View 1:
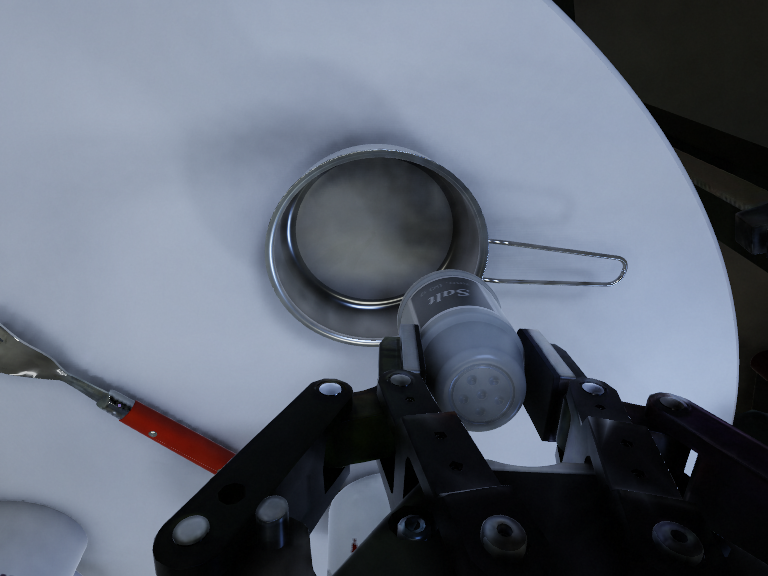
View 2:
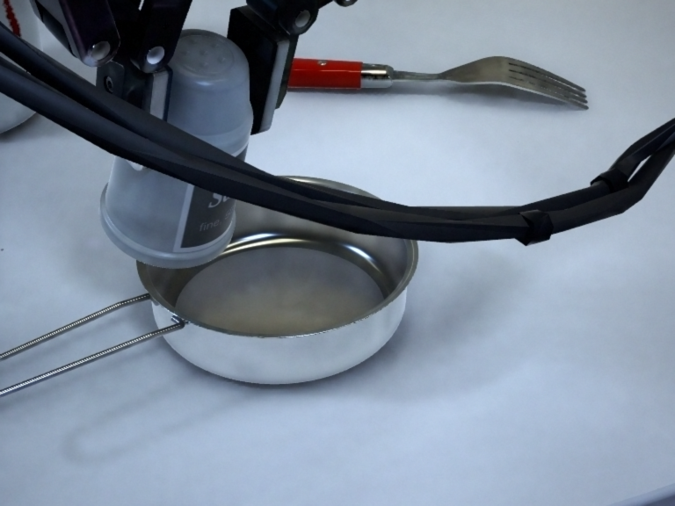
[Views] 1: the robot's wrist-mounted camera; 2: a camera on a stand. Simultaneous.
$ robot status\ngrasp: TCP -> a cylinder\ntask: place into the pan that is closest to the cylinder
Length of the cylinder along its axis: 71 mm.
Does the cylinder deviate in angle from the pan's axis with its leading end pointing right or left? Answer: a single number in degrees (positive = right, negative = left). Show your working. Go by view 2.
Leading end at [166, 219]
50 mm back along its center line: [191, 108]
If it were straight, that would be at [152, 86]
The difference has a component of 38.4 px right
At about 3.24 px/mm, that's 38.4 / 3.24 = 11.9 mm
Its rear end leans asin(11.9 / 50) = 14° that way, so its leading end points left
Answer: -14
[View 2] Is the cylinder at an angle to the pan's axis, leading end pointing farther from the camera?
yes
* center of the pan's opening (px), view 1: [378, 261]
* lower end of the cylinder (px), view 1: [448, 319]
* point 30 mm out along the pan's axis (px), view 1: [383, 299]
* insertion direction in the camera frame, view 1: [-0.07, -0.54, 0.84]
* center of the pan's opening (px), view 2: [278, 248]
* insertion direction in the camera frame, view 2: [0.00, 0.82, 0.58]
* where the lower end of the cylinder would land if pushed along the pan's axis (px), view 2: [170, 255]
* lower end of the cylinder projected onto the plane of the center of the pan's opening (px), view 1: [442, 299]
